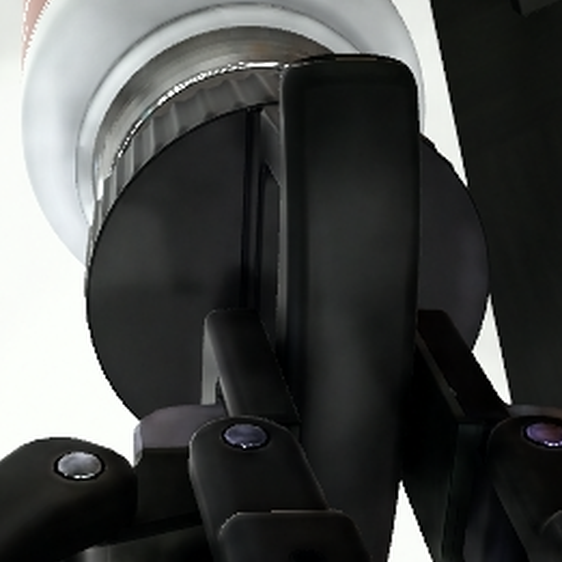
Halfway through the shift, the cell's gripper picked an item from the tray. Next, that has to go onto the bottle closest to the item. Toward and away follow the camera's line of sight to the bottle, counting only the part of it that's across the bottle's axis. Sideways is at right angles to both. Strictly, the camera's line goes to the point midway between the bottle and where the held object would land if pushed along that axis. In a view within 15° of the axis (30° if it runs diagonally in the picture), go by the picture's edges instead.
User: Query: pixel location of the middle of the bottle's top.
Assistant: (250, 201)
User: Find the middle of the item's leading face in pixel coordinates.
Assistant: (269, 252)
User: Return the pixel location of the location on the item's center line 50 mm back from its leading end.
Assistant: (319, 375)
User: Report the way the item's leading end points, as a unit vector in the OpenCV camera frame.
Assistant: [-0.03, -0.40, 0.92]
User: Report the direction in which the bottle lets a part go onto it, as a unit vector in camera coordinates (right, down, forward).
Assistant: [-0.07, -0.50, 0.86]
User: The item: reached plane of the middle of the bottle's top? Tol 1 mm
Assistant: No
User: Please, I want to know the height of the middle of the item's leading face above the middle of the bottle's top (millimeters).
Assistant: 15.3 mm
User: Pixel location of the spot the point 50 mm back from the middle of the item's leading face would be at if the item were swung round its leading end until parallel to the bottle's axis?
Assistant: (327, 408)
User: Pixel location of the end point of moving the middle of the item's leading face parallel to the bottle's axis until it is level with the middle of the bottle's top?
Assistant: (256, 216)
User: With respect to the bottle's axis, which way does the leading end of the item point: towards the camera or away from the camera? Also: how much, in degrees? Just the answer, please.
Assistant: Away, 7°
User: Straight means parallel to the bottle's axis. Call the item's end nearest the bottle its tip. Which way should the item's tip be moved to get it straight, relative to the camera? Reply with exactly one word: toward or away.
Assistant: toward
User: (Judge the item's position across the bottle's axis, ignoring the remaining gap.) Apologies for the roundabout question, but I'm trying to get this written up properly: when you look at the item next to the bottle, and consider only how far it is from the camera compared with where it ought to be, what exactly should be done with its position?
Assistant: Move it closer to the camera
